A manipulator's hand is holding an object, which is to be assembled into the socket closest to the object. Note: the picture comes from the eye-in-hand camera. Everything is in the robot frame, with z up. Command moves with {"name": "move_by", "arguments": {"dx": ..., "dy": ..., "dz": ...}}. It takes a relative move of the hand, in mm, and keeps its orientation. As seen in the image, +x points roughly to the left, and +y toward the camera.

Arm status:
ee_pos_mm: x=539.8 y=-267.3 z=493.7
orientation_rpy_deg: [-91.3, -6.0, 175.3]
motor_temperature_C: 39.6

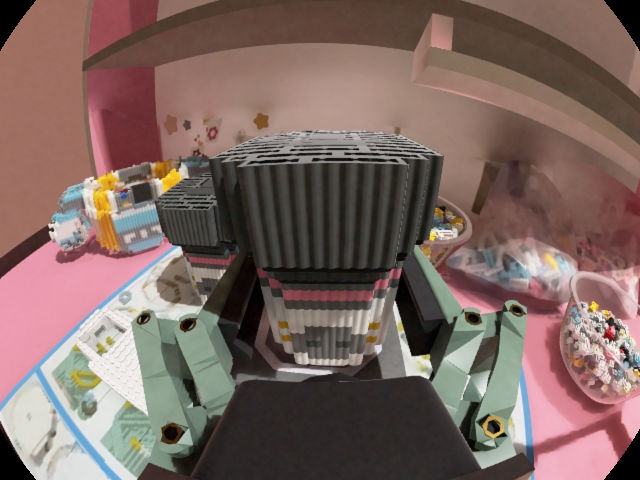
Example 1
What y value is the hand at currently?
-267.3
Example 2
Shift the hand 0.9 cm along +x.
{"name": "move_by", "arguments": {"dx": 9.0, "dy": 0.0, "dz": 0.0}}
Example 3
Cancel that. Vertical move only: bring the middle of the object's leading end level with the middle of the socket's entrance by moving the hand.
{"name": "move_by", "arguments": {"dx": 0.0, "dy": 0.0, "dz": -5.2}}
